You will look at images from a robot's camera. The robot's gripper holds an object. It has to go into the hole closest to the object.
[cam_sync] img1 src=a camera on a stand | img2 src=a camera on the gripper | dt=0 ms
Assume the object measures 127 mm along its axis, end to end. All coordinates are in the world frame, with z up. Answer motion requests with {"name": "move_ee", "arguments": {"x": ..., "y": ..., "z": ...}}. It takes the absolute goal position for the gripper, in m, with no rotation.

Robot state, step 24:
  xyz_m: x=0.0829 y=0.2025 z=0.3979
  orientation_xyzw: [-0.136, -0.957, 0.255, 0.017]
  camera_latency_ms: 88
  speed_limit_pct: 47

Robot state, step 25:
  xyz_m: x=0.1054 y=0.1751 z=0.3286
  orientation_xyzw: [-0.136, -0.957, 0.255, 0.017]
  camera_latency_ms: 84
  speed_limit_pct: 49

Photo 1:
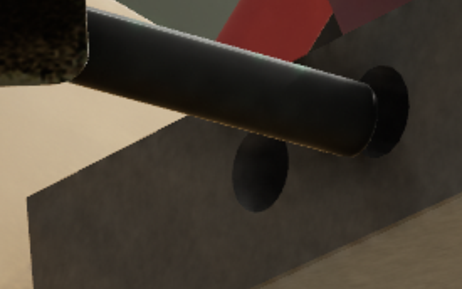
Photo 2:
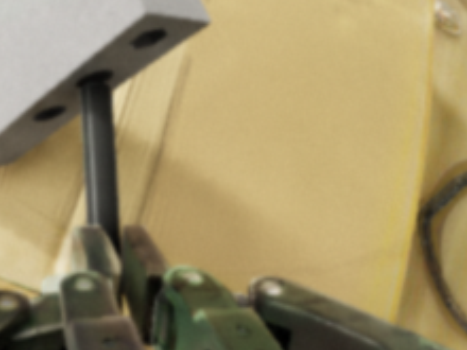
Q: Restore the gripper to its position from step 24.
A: {"name": "move_ee", "arguments": {"x": 0.0829, "y": 0.2025, "z": 0.3979}}

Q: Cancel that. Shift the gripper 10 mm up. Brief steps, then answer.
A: Now at x=0.1054 y=0.1751 z=0.3286
Move by x=0.0000 y=0.0000 z=0.0100
x: 0.1054 + 0.0000 = 0.1054
y: 0.1751 + 0.0000 = 0.1751
z: 0.3286 + 0.0100 = 0.3386
Answer: {"name": "move_ee", "arguments": {"x": 0.1054, "y": 0.1751, "z": 0.3386}}

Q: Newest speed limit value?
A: 49%
